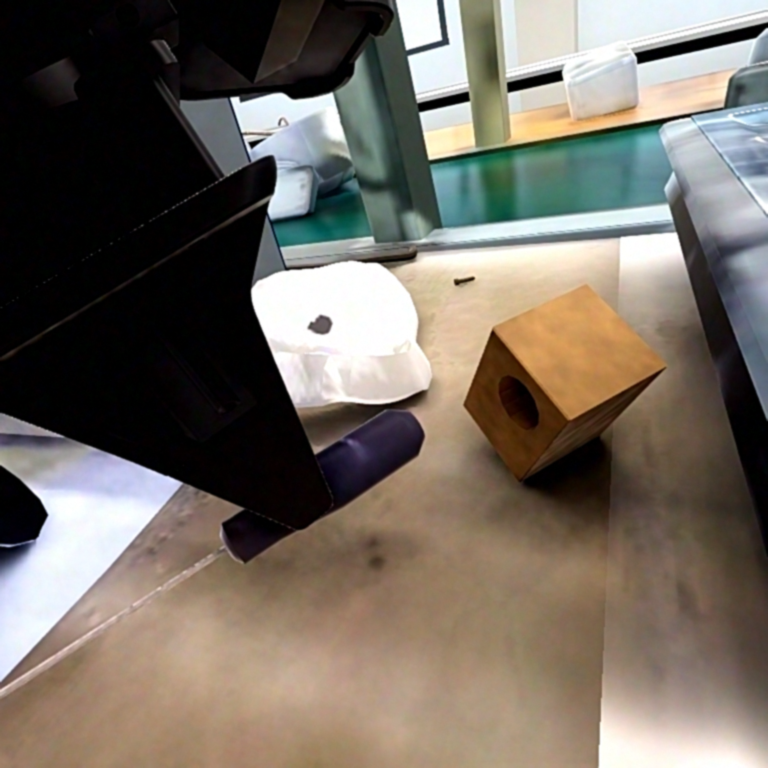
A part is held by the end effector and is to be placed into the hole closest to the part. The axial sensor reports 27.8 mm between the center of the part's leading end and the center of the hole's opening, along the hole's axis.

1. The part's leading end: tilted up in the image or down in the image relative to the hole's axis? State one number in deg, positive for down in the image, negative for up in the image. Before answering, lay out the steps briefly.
Leading end at (414, 425)
50 mm back along its center line: (255, 529)
If it were straight, that would be at (245, 510)
The difference has a component of 21.9 px down in the image
At about 4.02 px/mm, that's 21.9 / 4.02 = 5.4 mm
Its rear end leans asin(5.4 / 50) = 6° that way, so its leading end points up in the image
=> -6
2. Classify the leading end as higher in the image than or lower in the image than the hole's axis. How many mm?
Higher, 7.6 mm
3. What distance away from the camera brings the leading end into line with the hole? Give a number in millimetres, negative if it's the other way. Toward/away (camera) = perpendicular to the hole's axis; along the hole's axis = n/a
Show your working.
Leading end at (414, 425), hole at (517, 403)
Gap along the axis ≈ 27.8 mm
Pushed straight in, it lands at (494, 384)
Its miss has a component of 11.5 px away from the camera
Scale that way ≈ 1.7 px/mm
Offset = 11.5 / 1.7 = 6.8 mm
=> -6.8
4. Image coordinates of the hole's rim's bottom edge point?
(532, 430)
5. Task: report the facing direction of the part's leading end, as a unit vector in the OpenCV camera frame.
[0.82, -0.50, 0.29]
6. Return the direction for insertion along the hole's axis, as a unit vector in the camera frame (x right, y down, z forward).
[0.87, -0.40, 0.29]
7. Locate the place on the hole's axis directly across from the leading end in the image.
(434, 446)
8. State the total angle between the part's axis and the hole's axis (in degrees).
6 degrees
